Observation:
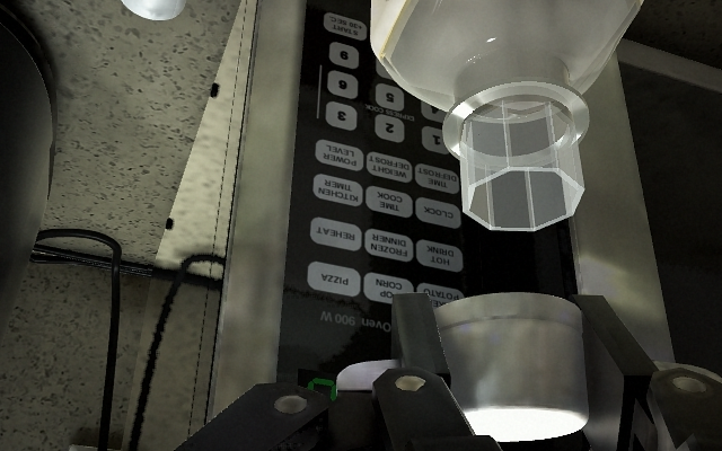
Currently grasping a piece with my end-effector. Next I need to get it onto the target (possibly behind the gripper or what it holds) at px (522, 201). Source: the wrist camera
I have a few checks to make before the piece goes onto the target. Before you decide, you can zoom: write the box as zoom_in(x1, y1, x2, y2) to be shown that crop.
zoom_in(302, 31, 722, 451)
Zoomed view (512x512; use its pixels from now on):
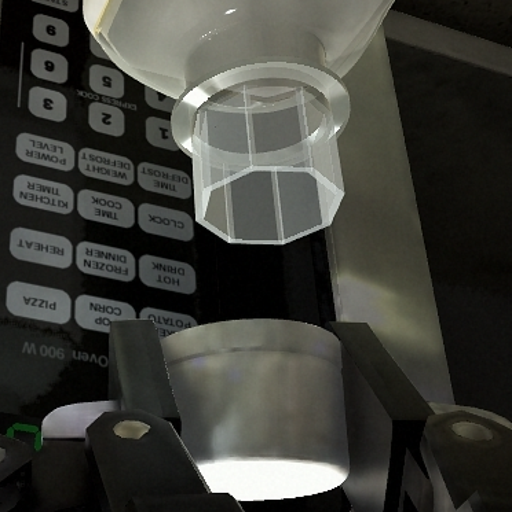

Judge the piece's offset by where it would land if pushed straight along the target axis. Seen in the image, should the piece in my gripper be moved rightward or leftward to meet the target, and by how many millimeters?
Rightward, 6 mm

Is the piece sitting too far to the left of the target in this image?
Yes

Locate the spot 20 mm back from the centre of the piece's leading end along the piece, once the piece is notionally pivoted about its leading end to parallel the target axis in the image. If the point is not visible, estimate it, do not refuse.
(251,469)

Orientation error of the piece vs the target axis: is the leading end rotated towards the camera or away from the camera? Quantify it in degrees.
towards, 5 degrees

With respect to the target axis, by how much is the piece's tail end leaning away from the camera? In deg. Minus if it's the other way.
+5

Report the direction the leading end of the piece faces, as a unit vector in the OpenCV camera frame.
[0.00, -0.90, 0.44]

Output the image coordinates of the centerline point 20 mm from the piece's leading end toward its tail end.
(251,472)

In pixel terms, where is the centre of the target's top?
(268,208)

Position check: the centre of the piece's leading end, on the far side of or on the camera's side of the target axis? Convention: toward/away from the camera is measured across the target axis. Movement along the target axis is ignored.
far side

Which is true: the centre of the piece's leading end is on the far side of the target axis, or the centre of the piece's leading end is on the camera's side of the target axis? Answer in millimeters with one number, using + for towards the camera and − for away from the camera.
-2

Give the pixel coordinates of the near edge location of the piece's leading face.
(237,317)

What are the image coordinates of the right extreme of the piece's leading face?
(341,346)

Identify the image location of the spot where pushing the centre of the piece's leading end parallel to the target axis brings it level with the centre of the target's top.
(232,216)

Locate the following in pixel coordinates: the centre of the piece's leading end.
(242,352)

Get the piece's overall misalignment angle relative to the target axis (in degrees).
5 degrees
